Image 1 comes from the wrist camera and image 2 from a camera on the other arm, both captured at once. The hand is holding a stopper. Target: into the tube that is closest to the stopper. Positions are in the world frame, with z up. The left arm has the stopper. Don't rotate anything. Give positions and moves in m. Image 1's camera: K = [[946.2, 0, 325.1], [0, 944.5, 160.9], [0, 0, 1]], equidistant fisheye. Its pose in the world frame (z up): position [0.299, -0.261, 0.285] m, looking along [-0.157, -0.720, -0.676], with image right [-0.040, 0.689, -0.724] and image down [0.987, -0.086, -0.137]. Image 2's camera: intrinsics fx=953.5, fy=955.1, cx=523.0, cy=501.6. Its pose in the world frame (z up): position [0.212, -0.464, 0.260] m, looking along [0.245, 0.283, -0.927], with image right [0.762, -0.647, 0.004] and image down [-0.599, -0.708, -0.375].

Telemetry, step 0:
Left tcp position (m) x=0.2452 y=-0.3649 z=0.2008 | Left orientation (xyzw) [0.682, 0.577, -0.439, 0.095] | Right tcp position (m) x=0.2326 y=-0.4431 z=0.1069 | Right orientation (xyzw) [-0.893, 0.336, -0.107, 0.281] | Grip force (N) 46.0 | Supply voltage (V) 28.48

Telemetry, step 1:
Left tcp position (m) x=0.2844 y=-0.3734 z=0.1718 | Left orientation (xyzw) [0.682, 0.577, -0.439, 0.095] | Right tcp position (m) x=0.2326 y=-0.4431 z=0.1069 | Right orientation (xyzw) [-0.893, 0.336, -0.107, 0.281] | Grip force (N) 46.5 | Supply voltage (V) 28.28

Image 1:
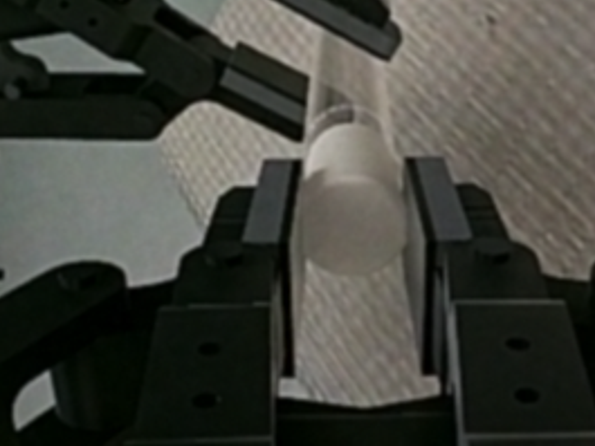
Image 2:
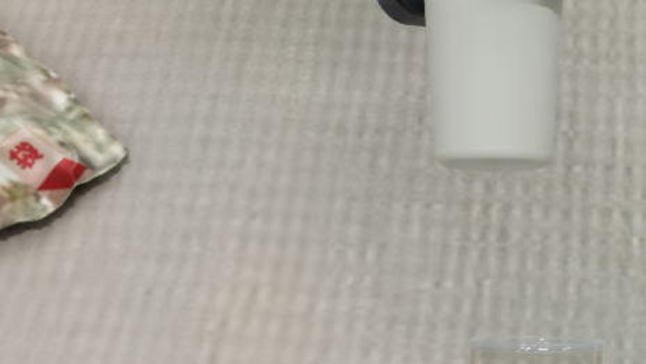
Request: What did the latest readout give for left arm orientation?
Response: [0.682, 0.577, -0.439, 0.095]
